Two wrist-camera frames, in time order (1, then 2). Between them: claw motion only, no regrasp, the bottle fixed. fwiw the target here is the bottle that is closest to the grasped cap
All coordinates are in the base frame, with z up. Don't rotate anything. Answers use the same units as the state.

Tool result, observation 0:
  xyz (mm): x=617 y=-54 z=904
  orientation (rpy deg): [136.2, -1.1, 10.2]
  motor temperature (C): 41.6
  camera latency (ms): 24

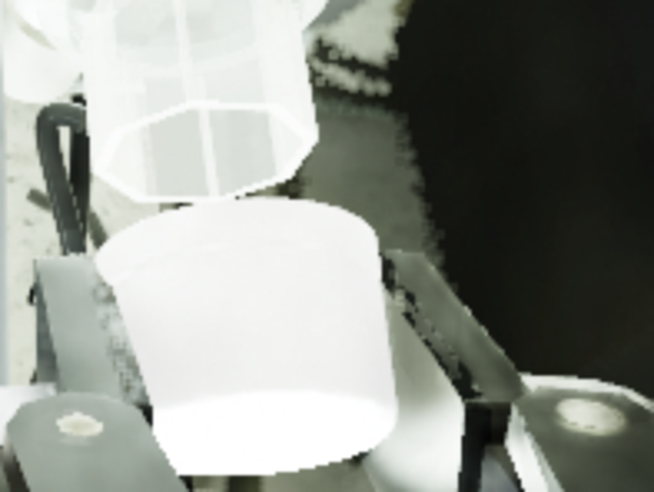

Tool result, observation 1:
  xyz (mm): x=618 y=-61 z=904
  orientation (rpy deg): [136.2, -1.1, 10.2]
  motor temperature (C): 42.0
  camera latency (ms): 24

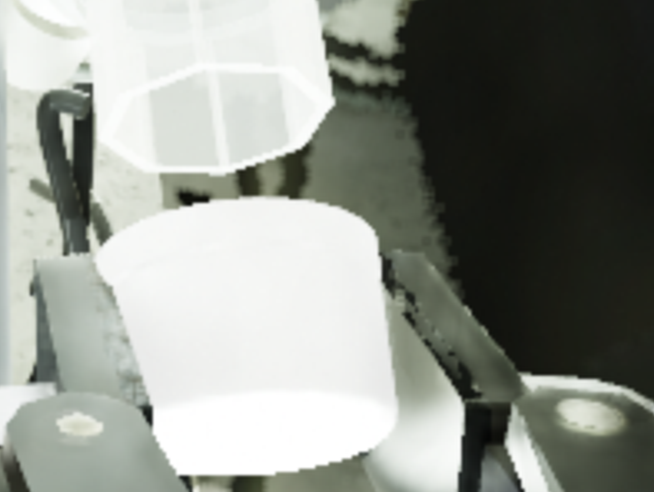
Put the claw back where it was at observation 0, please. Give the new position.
x=617 y=-54 z=904
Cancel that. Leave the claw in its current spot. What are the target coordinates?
x=618 y=-61 z=904
